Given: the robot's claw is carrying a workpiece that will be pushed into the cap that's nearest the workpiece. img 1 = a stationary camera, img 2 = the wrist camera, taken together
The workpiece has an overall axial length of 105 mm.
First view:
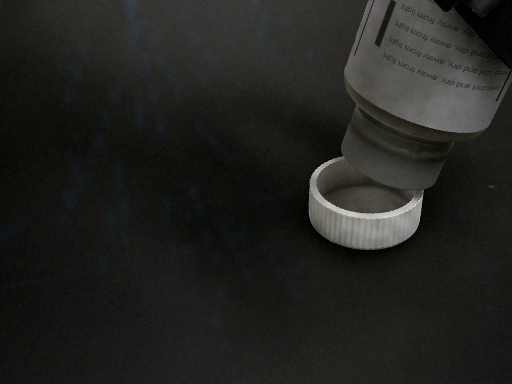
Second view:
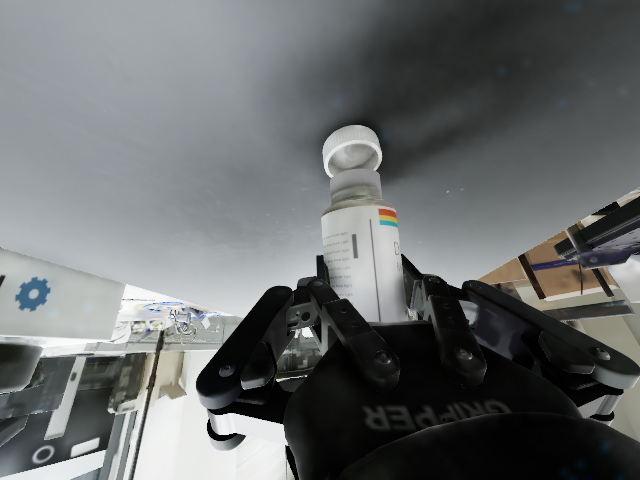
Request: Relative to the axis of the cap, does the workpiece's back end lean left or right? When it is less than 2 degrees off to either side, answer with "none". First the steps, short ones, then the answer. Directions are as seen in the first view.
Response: Leading end at (388, 161)
50 mm back along its center line: (445, 26)
If it were straight, that would be at (402, 24)
The difference has a component of 43.8 px right
At about 3.31 px/mm, that's 43.8 / 3.31 = 13.2 mm
Its back end leans asin(13.2 / 50) = 15° that way, so its leading end points left
Final answer: right
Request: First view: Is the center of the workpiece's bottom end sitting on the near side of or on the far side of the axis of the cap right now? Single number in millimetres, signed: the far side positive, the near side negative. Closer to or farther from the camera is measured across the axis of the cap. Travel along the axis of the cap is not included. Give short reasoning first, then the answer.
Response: The first view: leading end at (388, 161), cap at (366, 183)
The second view: leading end at (354, 179), cap at (352, 163)
Let g be the gap along the axis, d the offset away from the first view's camera, and s the offset to the right in the first view
s ≈ 7.1 mm
In the first view it looks 8.5 mm out along the axis: 0.83 g + 0.56 d - 0.01 s = 8.5
In the second view it looks -1.0 mm across the axis (right is positive): 0.81 d - 0.59 s = -1.0
Solving: g = 7.7 mm, d = 3.9 mm
Final answer: 3.9
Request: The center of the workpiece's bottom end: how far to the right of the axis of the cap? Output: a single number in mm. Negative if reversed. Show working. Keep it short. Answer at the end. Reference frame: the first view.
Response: Leading end at (388, 161), cap at (366, 183)
Gap along the axis ≈ 7.6 mm
Pushed straight in, it lands at (386, 179)
Its miss has a component of 20.3 px right
Scale that way ≈ 2.88 px/mm
Offset = 20.3 / 2.88 = 7.0 mm
Final answer: 7.0
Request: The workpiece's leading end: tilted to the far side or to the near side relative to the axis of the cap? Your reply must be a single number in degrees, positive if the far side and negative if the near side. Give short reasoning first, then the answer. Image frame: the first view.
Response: If it were straight, the workpiece would be seen about 58° from end-on
It's seen about 64° from end-on
Its back end leans 64 - 58 = 6° to the far side, so its leading end points to the near side
Final answer: -6
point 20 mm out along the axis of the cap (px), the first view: (369, 134)
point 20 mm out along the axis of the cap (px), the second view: (357, 186)
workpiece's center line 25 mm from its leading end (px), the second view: (357, 214)
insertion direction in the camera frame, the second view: [-0.08, -0.90, 0.43]
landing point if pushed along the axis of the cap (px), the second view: (352, 171)
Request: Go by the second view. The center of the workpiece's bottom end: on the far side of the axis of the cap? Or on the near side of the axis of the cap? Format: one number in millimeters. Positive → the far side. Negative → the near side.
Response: 8.0
